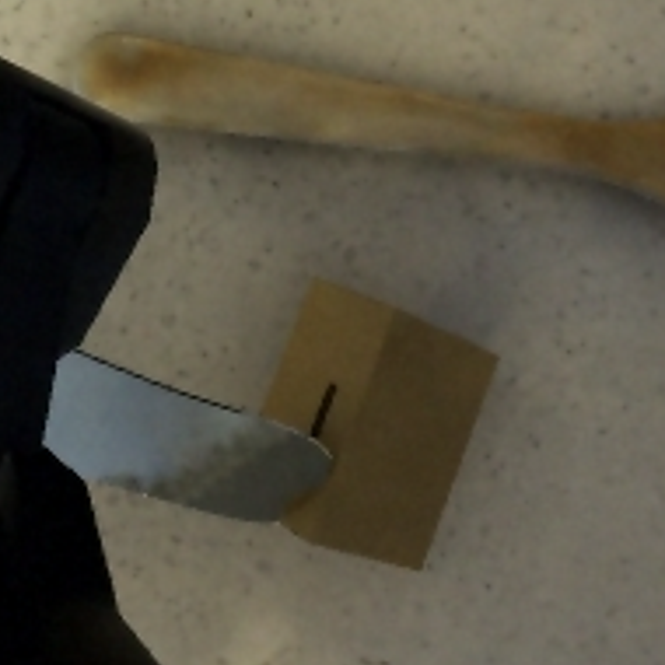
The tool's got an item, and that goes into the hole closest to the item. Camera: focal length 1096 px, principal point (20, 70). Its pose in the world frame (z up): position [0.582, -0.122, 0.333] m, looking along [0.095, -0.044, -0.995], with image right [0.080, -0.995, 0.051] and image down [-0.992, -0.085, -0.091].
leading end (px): (316, 490)

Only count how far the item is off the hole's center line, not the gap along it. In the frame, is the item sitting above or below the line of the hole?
Below

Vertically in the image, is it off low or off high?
Low
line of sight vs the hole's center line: 38°
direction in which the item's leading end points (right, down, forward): [0.76, 0.38, 0.52]

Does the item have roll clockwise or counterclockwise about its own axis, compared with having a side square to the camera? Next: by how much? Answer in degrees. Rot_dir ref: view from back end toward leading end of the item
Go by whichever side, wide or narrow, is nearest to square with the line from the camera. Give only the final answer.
clockwise, 33°

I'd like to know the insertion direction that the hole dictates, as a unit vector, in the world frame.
[-0.27, -0.81, -0.52]

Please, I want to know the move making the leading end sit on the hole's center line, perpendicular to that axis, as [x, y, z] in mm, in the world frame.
[11.1, -0.1, -5.7]

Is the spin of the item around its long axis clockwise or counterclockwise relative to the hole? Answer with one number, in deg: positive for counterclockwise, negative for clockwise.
-21
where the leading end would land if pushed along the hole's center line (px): (317, 490)

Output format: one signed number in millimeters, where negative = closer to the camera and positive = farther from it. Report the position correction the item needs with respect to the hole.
5
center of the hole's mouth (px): (312, 438)
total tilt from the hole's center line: 0°
